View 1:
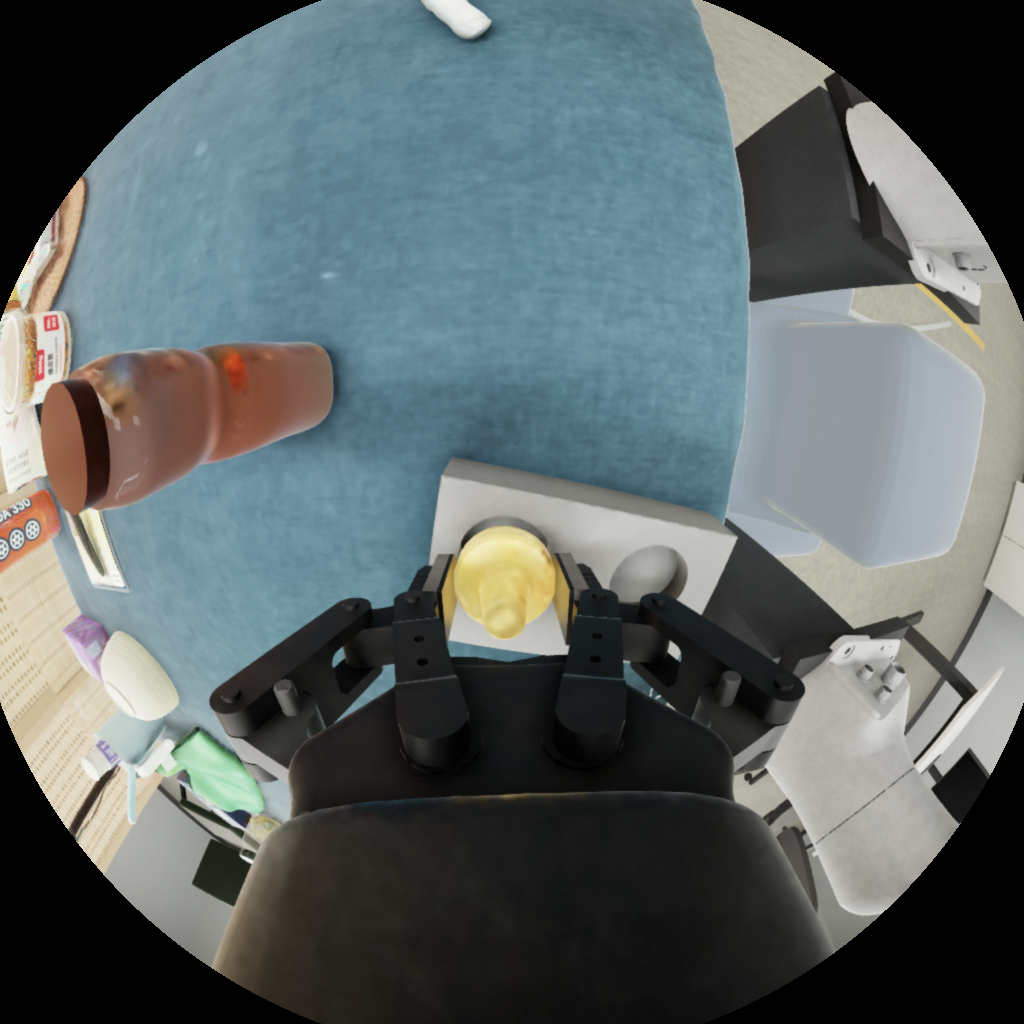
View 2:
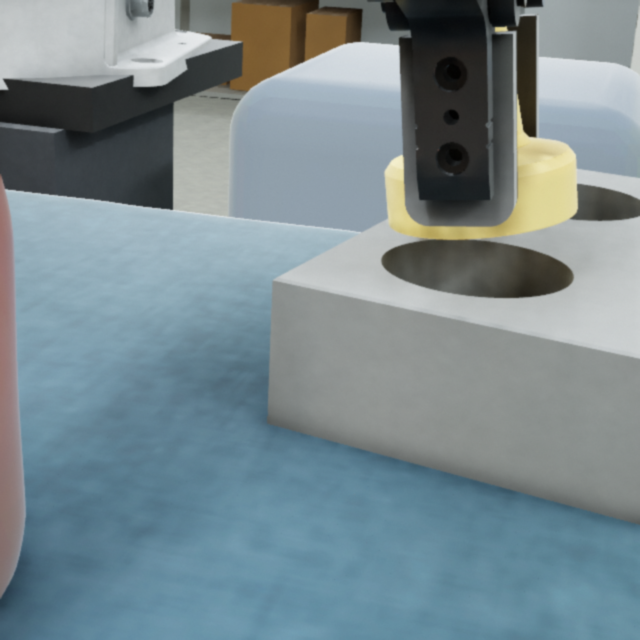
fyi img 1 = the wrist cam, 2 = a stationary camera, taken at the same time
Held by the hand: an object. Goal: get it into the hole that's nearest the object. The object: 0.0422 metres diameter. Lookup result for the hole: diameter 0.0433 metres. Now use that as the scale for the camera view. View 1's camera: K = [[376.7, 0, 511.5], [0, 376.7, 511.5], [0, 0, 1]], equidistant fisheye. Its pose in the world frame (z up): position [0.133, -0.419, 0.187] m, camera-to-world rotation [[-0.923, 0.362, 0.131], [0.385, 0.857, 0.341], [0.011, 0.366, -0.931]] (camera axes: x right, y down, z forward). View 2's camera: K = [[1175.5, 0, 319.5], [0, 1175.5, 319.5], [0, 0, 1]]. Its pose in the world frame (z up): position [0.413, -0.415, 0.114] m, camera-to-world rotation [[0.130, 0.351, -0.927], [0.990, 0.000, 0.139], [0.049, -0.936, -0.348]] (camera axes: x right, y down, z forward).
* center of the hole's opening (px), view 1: (503, 559)
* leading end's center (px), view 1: (504, 572)
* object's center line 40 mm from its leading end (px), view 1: (505, 612)
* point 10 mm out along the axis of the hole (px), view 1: (503, 570)
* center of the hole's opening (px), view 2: (477, 266)
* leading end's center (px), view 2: (482, 217)
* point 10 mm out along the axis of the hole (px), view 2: (481, 223)
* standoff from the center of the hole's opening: 11 mm
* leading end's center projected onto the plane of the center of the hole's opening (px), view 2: (477, 266)
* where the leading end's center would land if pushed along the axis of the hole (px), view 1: (504, 559)

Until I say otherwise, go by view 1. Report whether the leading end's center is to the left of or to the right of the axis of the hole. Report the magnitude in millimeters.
0 mm

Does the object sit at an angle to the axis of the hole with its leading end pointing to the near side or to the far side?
far side

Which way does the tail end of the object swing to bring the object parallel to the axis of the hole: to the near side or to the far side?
far side

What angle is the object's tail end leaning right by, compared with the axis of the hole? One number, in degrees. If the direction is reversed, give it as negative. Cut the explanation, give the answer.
0

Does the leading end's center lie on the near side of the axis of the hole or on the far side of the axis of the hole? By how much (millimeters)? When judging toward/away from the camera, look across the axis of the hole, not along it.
0 mm
